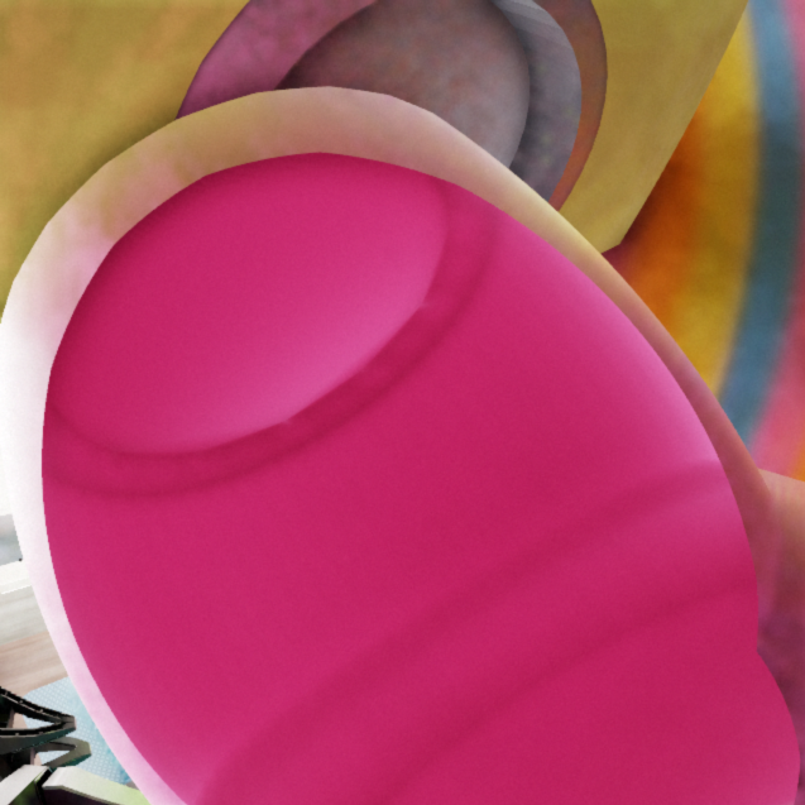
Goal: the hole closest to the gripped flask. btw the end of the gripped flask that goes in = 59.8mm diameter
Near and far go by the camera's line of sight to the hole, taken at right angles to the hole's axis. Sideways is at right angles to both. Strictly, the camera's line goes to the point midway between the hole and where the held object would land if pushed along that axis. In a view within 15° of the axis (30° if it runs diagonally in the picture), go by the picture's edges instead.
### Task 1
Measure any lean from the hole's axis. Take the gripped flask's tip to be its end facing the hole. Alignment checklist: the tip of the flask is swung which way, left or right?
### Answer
right
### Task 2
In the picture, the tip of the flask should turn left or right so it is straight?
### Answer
left
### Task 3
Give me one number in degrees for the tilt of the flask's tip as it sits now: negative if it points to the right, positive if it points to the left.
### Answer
-3.4°
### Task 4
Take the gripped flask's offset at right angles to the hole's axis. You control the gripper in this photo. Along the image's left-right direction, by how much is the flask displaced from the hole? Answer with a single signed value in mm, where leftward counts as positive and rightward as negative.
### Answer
+29 mm
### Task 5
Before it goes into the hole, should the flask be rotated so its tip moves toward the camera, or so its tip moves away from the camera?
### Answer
It should be rotated so its tip moves away from the camera.
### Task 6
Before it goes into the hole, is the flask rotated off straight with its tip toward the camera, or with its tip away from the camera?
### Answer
It's rotated with its tip toward the camera.
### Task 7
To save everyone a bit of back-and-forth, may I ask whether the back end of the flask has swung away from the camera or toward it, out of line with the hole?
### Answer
Away
